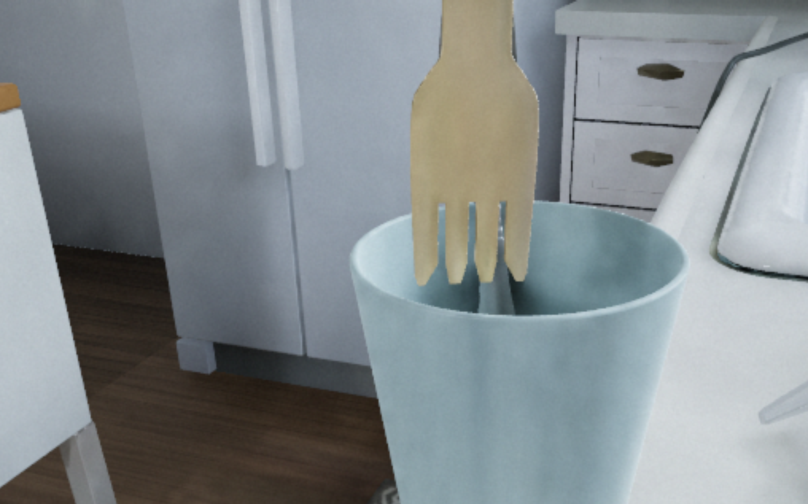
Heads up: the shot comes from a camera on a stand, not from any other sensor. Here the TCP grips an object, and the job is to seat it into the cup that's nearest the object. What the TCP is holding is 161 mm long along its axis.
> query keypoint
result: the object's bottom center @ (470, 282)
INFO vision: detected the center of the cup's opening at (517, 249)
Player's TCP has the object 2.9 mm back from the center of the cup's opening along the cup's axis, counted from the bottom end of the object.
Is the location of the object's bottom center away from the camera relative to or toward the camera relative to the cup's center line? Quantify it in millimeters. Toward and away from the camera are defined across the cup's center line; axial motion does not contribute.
Toward, 30.2 mm
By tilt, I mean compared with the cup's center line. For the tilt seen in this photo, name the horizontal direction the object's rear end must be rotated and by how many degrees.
Left, 2°
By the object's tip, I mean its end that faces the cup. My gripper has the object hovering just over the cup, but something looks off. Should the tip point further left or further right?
Further right.
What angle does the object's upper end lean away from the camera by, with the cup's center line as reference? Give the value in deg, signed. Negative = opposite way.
+1
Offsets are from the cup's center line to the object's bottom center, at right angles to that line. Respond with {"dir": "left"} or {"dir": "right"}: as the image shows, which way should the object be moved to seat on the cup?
{"dir": "right"}
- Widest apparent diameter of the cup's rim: 323 px
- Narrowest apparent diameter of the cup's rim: 113 px
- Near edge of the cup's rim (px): (520, 315)
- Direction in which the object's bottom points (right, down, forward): [-0.02, 0.89, 0.45]
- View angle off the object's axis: 69°
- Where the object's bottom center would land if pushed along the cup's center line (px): (470, 293)
